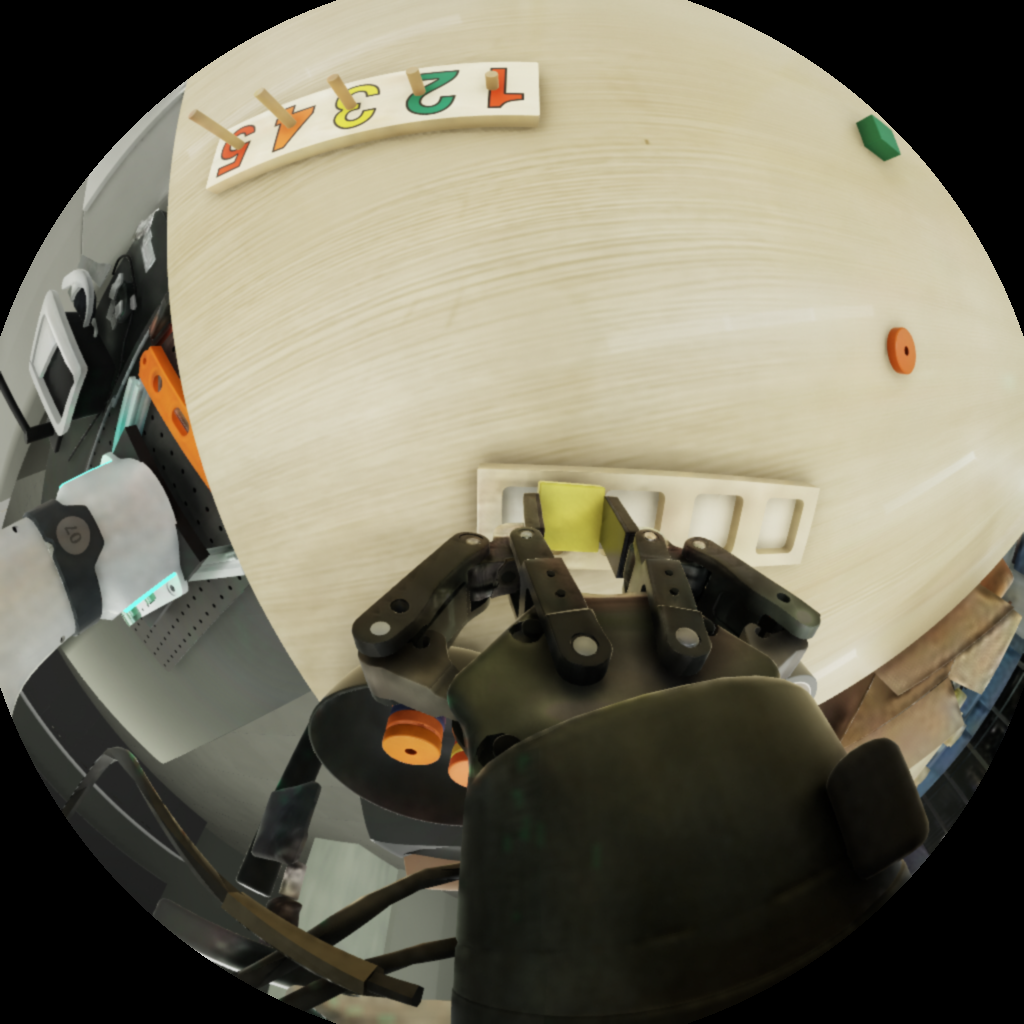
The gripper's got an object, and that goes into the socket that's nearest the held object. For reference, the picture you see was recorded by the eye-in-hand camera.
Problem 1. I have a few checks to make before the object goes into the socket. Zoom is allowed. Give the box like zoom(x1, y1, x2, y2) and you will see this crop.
zoom(460, 350, 700, 590)
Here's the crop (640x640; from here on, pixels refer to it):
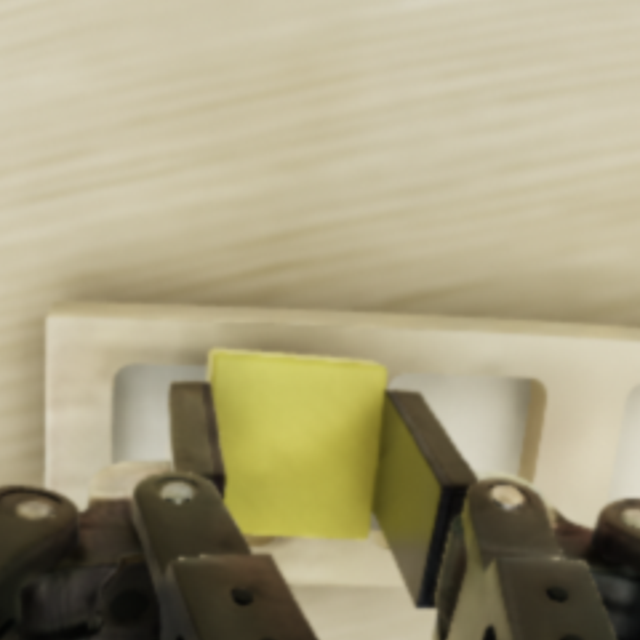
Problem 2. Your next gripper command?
Tilt the object's rear end 4° left and 8° to the far side, pivoting on its leading end. Roll it 2° counterclockwise, as seen from its rear end. Move the object 16 mm left and 2 mm to the far side. Then slide it straight in.
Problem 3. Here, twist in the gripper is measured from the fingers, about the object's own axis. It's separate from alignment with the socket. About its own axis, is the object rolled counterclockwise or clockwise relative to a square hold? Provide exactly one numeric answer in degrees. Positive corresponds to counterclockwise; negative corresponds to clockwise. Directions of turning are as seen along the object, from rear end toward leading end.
-2
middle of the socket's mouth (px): [198, 458]
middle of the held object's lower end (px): [284, 438]
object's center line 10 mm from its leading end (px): [294, 449]
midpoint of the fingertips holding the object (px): [289, 434]
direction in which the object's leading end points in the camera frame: [-0.02, -0.17, 0.98]
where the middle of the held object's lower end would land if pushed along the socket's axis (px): [279, 426]
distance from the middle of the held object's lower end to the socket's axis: 16 mm
